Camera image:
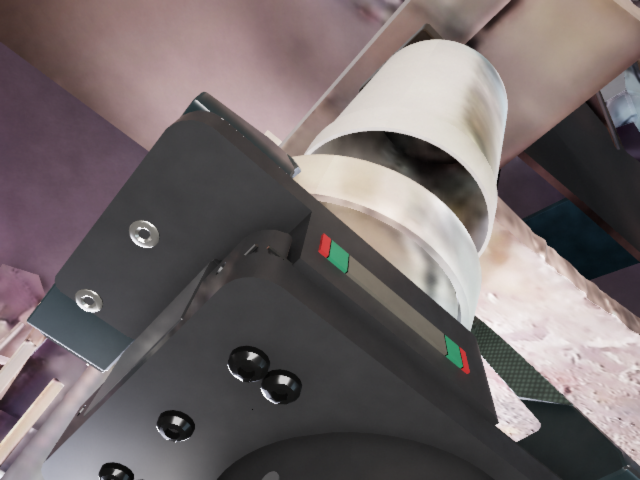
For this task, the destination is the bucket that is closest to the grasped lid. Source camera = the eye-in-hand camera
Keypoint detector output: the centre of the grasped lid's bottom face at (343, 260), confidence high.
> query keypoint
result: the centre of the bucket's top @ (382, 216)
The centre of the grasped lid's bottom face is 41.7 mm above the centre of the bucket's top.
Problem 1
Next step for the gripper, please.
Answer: Shift the grasped lid 8.0 mm to the right and 11.0 mm away from the viewer. Then guide it straight on.
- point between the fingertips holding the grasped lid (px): (368, 253)
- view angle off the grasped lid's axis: 51°
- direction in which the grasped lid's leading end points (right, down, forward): [0.34, -0.69, 0.64]
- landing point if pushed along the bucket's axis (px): (372, 192)
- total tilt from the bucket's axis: 1°
